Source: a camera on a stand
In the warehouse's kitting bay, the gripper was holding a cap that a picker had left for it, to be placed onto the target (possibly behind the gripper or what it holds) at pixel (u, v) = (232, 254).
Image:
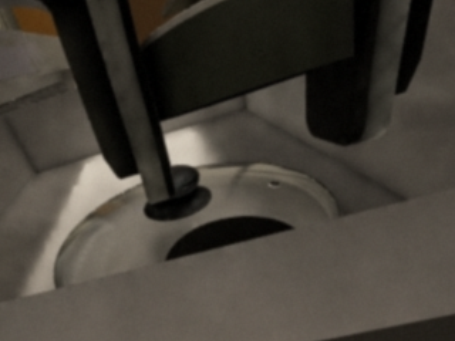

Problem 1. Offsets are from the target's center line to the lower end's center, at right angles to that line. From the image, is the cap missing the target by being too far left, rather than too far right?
No
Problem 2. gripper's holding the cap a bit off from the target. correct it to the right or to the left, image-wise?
to the left
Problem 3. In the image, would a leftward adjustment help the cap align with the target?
Yes
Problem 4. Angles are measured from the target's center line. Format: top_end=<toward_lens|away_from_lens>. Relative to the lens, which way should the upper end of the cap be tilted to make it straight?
top_end=toward_lens
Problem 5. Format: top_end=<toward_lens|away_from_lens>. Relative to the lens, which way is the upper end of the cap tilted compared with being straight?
top_end=away_from_lens
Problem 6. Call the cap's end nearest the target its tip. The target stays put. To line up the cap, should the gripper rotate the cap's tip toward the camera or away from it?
Rotate the tip 12° away from the camera.
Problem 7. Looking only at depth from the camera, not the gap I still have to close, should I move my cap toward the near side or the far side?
Toward the near side.
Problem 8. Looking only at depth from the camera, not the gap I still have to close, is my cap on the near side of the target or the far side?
It's on the far side.
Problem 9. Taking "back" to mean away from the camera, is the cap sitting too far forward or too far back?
too far back
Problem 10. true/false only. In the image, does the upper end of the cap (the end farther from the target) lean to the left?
true
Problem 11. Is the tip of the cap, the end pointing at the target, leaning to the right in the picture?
Yes
